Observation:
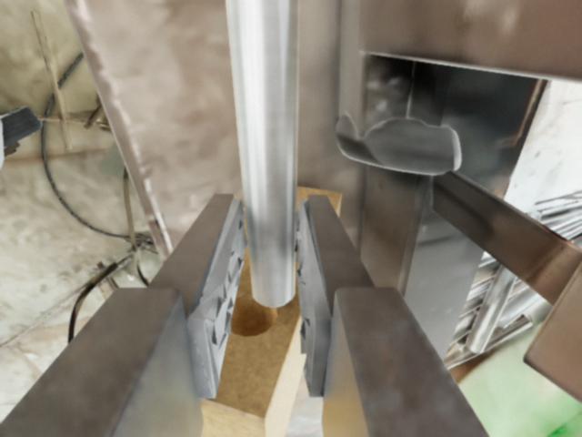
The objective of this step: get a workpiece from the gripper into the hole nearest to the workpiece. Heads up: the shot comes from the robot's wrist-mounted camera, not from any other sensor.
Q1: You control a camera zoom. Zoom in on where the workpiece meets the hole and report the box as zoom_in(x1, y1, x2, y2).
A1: zoom_in(90, 90, 410, 410)
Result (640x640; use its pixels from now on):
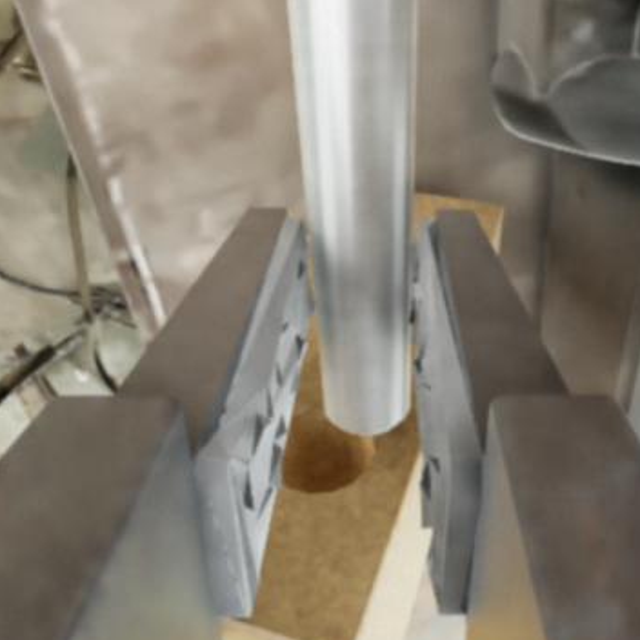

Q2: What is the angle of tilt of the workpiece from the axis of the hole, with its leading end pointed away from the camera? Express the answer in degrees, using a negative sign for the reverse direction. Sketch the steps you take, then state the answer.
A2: If it were straight, the workpiece would be seen about 43° from end-on
It's seen about 57° from end-on
Its tail end leans 57 - 43 = 14° away from the camera, so its leading end points towards the camera
Answer: -14

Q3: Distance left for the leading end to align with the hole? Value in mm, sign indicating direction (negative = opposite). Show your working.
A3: Leading end at [367, 416], hole at [321, 448]
Gap along the axis ≈ 9.1 mm
Pushed straight in, it lands at [368, 463]
Its miss has a component of 46.7 px right
Scale that way ≈ 7.1 px/mm
Offset = 46.7 / 7.1 = 6.6 mm
Answer: 6.6

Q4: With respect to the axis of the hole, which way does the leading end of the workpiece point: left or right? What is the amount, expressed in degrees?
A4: 0 deg

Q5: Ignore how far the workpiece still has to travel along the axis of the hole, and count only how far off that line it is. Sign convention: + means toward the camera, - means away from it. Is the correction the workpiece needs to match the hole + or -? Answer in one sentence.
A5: The correction is -.

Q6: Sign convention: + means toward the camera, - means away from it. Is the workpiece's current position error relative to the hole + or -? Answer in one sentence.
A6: The error is +.
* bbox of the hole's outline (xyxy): [267, 408, 374, 493]
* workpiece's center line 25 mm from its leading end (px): [361, 235]
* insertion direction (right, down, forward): [-0.02, 0.85, 0.53]
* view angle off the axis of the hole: 41 deg
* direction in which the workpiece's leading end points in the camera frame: [0.01, 0.95, 0.32]
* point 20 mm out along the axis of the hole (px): [312, 339]
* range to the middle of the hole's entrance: 9.4 cm
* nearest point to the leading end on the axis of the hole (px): [317, 402]
